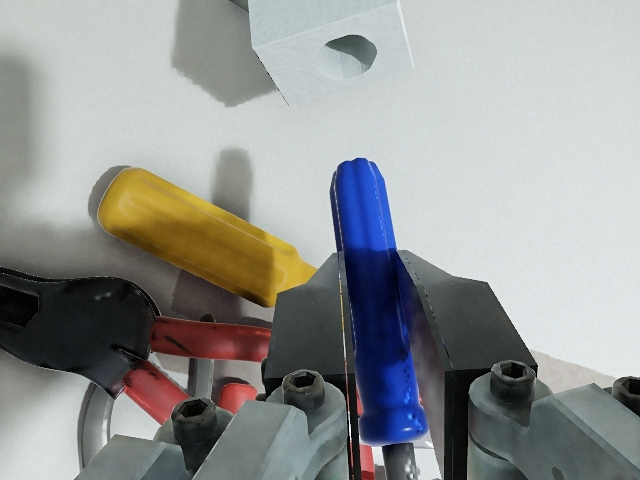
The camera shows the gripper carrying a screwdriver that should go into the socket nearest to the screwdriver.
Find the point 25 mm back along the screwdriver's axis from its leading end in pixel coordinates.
(368, 257)
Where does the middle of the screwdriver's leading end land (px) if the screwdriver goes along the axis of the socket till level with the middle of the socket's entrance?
(338, 65)
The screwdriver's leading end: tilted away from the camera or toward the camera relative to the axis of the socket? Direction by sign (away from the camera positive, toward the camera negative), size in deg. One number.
-1
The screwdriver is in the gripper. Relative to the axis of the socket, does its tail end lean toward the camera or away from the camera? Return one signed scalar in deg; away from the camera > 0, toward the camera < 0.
1
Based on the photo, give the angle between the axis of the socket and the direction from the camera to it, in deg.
50 degrees
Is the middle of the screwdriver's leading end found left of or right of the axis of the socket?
Left
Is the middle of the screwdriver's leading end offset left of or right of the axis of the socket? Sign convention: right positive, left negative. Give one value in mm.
-2
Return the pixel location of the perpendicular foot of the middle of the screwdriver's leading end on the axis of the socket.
(362, 160)
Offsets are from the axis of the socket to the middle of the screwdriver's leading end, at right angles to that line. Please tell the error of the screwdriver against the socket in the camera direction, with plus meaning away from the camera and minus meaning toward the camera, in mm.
+2 mm
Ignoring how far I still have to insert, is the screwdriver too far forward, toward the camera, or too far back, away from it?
It's too far back.
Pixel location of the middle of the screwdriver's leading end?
(354, 166)
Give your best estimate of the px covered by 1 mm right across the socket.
3.7
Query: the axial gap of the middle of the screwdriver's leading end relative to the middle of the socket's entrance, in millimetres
33 mm
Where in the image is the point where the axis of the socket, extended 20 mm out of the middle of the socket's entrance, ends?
(355, 119)
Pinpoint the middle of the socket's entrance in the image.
(345, 58)
